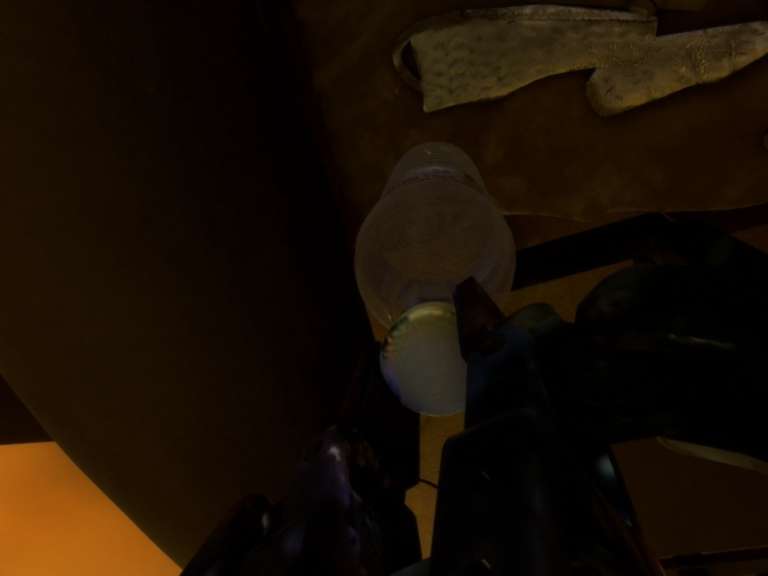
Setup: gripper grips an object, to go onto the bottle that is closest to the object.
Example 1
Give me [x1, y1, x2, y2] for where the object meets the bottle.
[370, 270, 540, 440]
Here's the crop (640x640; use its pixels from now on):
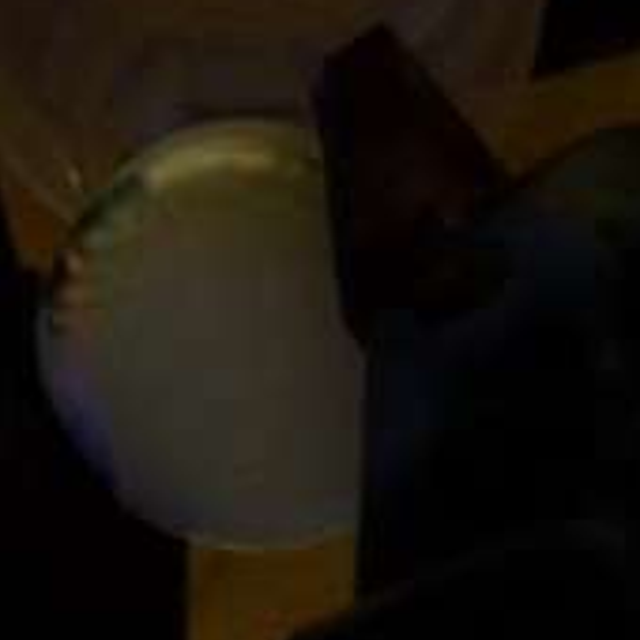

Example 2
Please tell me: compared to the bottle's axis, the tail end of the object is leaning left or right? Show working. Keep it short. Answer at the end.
Leading end at (257, 311)
10 mm back along its center line: (237, 356)
If it were straight, that would be at (258, 398)
The difference has a component of 21.3 px left
At about 14.84 px/mm, that's 21.3 / 14.84 = 1.4 mm
Its tail end leans asin(1.4 / 10) = 8° that way, so its leading end points right
Final answer: left

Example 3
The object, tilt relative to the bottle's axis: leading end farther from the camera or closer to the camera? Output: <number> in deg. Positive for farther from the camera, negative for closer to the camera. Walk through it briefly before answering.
Leading end at (257, 311)
10 mm back along its center line: (237, 356)
If it were straight, that would be at (258, 398)
The difference has a component of 36.2 px closer to the camera
At about 11.81 px/mm, that's 36.2 / 11.81 = 3.1 mm
Its tail end leans asin(3.1 / 10) = 18° that way, so its leading end points farther from the camera
Final answer: 18
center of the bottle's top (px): (235, 199)
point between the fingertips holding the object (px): (249, 270)
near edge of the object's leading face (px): (267, 118)
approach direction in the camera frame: [0.11, -0.45, 0.89]
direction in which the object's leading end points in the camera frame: [0.26, -0.15, 0.95]
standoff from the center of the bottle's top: 15.2 mm
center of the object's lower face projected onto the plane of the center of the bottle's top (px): (256, 203)
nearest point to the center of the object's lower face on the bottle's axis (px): (234, 307)
